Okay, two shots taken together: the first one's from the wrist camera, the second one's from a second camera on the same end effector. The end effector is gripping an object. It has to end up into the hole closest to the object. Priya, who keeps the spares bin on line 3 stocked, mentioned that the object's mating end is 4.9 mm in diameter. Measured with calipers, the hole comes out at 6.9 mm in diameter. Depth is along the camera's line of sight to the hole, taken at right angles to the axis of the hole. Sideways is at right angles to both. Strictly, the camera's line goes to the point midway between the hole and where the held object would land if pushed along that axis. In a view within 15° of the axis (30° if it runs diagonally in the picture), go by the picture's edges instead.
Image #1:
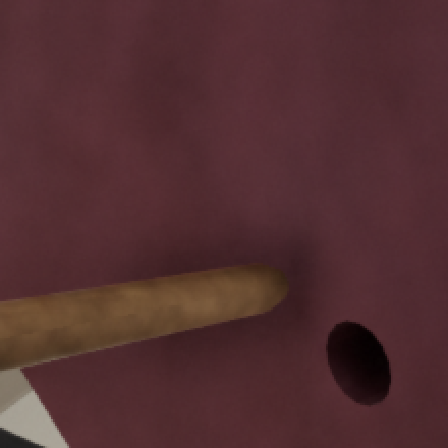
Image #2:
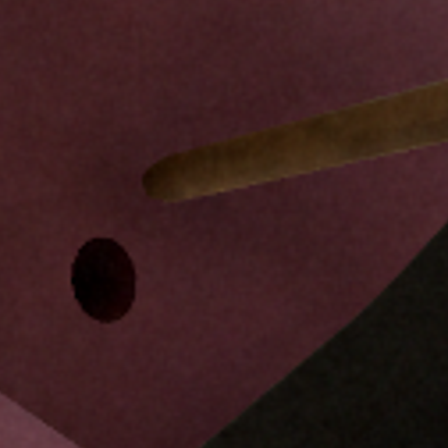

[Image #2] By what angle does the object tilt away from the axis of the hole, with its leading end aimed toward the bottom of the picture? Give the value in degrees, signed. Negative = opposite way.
-3

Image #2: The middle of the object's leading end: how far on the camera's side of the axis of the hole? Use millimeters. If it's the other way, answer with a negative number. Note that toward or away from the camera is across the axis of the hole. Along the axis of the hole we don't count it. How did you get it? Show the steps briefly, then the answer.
Image #2: leading end at (151, 183), hole at (104, 279)
Image #1: leading end at (277, 284), hole at (358, 363)
Let g be the gap along the axis, d the offset away from image #2's camera, and s the offset downward in image #2
s ≈ -6.4 mm
In image #2 it looks 5.5 mm out along the axis: 0.68 g + 0.73 d + 0.02 s = 5.5
In image #1 it looks 3.3 mm out along the axis: 0.76 g - 0.29 d - 0.59 s = 3.3
Solving: g = 1.7 mm, d = 6.1 mm
Answer: -6.1

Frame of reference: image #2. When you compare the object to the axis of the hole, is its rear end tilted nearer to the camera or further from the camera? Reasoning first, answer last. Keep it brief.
Leading end at (151, 183)
20 mm back along its center line: (351, 134)
If it were straight, that would be at (326, 126)
The difference has a component of 25.0 px further from the camera
At about 7.88 px/mm, that's 25.0 / 7.88 = 3.2 mm
Its rear end leans asin(3.2 / 20) = 9° that way, so its leading end points nearer to the camera
Answer: Further

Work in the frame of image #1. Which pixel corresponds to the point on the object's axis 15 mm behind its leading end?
(140, 310)

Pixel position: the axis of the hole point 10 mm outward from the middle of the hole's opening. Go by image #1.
(267, 404)

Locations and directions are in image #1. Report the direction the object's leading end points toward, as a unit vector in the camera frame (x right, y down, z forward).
[0.76, -0.02, 0.65]

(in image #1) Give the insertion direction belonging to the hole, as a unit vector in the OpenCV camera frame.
[0.78, -0.18, 0.60]

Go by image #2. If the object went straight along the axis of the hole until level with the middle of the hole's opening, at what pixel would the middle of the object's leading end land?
(137, 188)

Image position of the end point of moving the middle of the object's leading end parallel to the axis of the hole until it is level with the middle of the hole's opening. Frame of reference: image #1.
(292, 278)

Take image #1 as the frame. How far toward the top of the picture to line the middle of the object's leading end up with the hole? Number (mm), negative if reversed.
-8.2

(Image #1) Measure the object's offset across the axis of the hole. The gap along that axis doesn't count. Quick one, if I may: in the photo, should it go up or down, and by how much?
Down, 8.2 mm
